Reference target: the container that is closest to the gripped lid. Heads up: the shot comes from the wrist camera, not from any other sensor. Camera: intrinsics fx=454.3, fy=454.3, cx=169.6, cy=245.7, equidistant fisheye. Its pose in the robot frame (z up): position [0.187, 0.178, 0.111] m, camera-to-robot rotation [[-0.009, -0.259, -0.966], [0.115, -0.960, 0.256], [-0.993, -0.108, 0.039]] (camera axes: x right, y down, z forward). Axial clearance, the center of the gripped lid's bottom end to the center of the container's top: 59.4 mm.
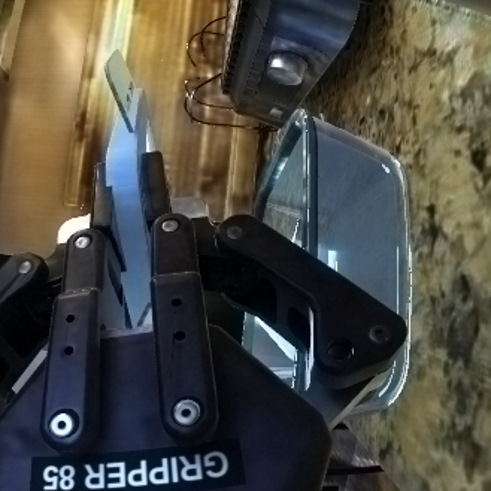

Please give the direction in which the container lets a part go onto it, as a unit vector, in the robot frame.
[0.00, 0.00, -1.00]
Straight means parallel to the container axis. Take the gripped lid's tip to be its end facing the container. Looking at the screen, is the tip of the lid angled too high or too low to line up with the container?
Too high
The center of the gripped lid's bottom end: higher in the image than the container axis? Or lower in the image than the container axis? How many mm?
higher, 8 mm
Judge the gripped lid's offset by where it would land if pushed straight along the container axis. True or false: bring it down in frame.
True
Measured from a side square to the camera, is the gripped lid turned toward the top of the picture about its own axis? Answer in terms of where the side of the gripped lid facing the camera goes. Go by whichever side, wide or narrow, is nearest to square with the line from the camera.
no
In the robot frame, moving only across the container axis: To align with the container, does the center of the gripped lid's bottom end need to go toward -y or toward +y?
-y
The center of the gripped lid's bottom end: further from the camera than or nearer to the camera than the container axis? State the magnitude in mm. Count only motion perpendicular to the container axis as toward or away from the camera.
Hard to tell from this view: probably between 20 mm nearer and 1 mm further. I'd look again from closer, or from another side.
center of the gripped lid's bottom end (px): [165, 257]
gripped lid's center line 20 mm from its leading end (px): [130, 262]
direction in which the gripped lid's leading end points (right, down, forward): [0.99, -0.14, -0.04]
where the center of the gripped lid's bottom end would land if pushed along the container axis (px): [271, 268]
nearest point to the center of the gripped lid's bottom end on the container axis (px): [165, 271]
